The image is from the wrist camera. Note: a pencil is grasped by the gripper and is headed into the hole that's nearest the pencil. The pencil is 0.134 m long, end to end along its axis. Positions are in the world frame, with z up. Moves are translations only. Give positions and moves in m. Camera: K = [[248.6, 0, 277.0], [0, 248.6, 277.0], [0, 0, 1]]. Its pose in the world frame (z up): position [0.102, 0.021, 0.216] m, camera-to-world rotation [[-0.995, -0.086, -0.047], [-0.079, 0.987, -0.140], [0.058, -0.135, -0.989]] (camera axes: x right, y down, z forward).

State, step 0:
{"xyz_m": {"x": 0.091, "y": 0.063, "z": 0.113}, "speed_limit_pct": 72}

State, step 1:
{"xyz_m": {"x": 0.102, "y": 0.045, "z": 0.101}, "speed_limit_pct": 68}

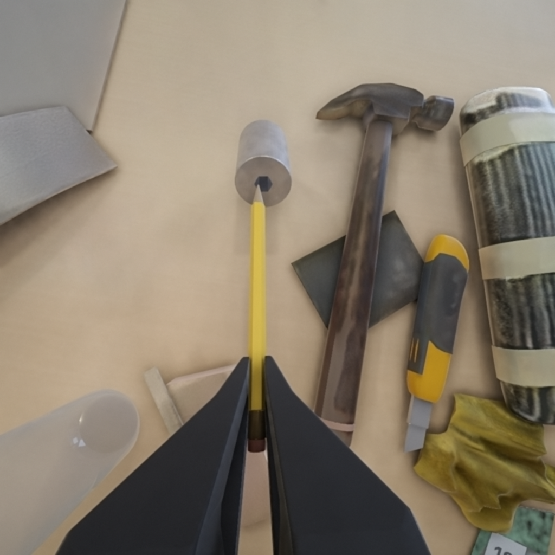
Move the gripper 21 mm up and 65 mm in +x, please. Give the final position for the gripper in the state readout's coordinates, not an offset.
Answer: {"x": 0.167, "y": 0.045, "z": 0.122}
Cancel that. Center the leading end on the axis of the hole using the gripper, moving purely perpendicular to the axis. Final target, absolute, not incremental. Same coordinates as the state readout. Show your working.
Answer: Now at {"x": 0.102, "y": 0.045, "z": 0.101}
Move by {"x": -0.003, "y": 0.003, "z": -0.006}
x: 0.102 - 0.003 = 0.099
y: 0.045 + 0.003 = 0.048
z: 0.101 - 0.006 = 0.095
=> {"x": 0.099, "y": 0.048, "z": 0.095}
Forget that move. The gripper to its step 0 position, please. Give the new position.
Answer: {"x": 0.091, "y": 0.063, "z": 0.113}
